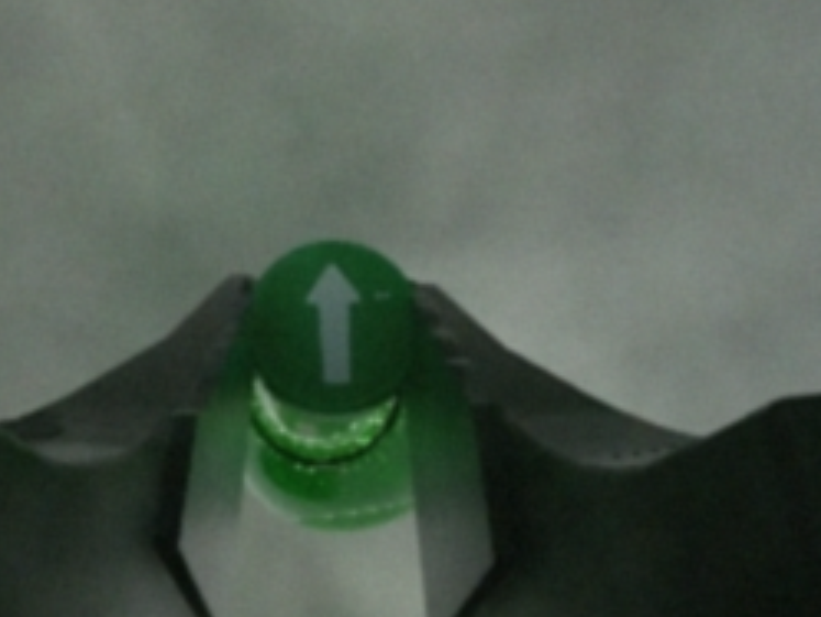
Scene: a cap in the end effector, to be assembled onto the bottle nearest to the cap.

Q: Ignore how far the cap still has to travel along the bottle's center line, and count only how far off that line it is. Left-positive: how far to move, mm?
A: 3.0 mm
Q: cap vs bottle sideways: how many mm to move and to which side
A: 3.0 mm, left
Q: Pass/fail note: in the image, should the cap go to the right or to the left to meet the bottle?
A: To the left
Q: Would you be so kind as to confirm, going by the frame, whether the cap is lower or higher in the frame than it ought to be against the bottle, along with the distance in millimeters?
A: Higher, 6.8 mm
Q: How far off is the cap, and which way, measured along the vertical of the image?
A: 6.8 mm toward the top
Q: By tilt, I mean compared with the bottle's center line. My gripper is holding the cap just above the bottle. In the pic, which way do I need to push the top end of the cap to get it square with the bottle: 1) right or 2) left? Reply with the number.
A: 2
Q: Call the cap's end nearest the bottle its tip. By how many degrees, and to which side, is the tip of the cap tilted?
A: 6° to the left
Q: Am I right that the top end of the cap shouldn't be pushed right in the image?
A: Yes
